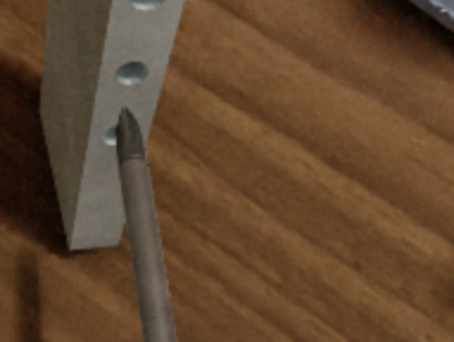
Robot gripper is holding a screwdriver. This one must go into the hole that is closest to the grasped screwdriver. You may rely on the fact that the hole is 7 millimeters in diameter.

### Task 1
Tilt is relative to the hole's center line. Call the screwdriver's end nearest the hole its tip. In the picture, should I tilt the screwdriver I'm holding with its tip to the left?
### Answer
Yes
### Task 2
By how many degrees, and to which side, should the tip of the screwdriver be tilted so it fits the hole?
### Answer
3° to the left
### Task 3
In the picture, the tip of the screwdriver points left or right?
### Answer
right
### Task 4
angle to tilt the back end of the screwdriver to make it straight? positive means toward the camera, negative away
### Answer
-11°
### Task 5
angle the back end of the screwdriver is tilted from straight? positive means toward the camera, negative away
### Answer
+11°
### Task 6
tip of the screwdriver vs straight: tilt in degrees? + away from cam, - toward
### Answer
+11°
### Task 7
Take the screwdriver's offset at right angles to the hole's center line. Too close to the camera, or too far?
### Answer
Too far.
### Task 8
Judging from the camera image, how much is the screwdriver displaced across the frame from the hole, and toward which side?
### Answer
3.0 mm toward the left
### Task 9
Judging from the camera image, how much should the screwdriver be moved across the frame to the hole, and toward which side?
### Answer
3.0 mm toward the right
